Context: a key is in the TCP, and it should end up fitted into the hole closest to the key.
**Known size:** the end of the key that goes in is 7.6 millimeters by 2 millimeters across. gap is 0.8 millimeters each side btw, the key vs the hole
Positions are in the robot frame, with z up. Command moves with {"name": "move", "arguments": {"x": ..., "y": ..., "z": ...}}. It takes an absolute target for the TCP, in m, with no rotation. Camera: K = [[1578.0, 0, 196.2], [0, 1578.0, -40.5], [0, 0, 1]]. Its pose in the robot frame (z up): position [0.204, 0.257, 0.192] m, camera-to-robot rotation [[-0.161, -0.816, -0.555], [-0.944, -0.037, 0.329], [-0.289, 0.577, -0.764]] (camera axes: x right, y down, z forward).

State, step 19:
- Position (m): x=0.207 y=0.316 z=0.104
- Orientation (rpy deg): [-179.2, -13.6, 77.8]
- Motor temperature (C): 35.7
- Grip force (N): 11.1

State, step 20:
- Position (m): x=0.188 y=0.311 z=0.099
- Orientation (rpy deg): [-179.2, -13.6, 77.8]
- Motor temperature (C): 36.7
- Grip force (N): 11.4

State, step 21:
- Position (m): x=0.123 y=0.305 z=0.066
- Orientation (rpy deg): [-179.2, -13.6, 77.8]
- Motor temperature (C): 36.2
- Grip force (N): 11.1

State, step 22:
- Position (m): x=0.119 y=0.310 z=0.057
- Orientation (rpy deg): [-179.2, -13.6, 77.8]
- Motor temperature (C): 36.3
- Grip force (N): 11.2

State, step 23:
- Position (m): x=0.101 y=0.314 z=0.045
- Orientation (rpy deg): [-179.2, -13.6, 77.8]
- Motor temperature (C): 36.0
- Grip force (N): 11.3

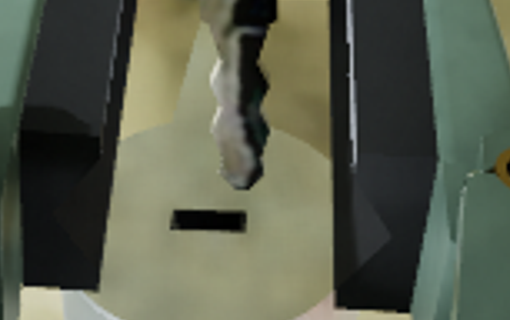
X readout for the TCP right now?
0.101
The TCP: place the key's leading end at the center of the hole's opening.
{"name": "move", "arguments": {"x": 0.093, "y": 0.321, "z": 0.044}}
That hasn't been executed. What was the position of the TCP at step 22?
x=0.119 y=0.310 z=0.057
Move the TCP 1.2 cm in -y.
{"name": "move", "arguments": {"x": 0.101, "y": 0.302, "z": 0.045}}
